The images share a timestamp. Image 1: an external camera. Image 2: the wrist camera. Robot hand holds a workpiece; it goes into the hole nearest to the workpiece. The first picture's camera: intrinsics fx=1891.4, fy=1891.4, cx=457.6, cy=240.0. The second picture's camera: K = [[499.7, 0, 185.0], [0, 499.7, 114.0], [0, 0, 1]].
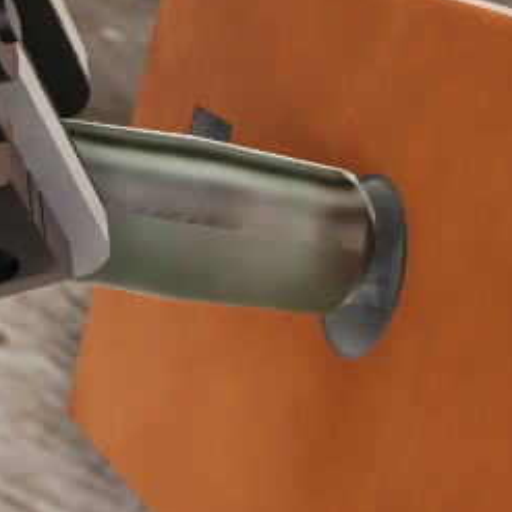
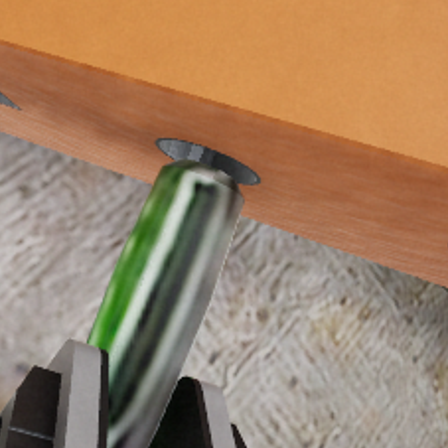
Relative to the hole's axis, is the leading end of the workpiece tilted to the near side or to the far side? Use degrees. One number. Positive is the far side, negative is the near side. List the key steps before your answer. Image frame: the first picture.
If it were straight, the workpiece would be seen about 64° from end-on
It's seen about 65° from end-on
Its back end leans 65 - 64 = 1° to the far side, so its leading end points to the near side
So: -1

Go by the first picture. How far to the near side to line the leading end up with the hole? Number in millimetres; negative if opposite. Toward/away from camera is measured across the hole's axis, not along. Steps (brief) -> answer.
The first picture: leading end at [352, 246], hole at [360, 266]
The second picture: leading end at [207, 172], hole at [207, 162]
Let g be the gap along the axis, d the offset away from the first picture's camera, and s the offset downward in the first picture
s ≈ -2.4 mm
In the first picture it looks 1.5 mm out along the axis: 0.89 g + 0.45 d = 1.5
In the second picture it looks 0.8 mm across the axis (right is positive): -0.92 d + 0.4 s = 0.8
Solving: g = 2.7 mm, d = -1.9 mm
So: -1.9

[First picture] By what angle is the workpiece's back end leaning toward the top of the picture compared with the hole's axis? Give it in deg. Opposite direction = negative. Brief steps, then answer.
Leading end at [352, 246]
30 mm back along its center line: [138, 211]
If it were straight, that would be at [140, 211]
The difference has a component of 1.0 px toward the bottom of the picture
At about 7.97 px/mm, that's 1.0 / 7.97 = 0.1 mm
Its back end leans asin(0.1 / 30) = 0° that way
So: 0
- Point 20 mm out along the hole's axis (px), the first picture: [224, 244]
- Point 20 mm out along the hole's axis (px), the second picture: [174, 247]
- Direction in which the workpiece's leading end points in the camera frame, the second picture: [0.38, -0.88, 0.29]
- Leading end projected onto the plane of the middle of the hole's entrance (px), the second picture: [211, 161]
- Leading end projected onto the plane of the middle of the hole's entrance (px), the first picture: [370, 249]

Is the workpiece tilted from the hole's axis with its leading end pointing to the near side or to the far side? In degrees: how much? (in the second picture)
1° to the near side
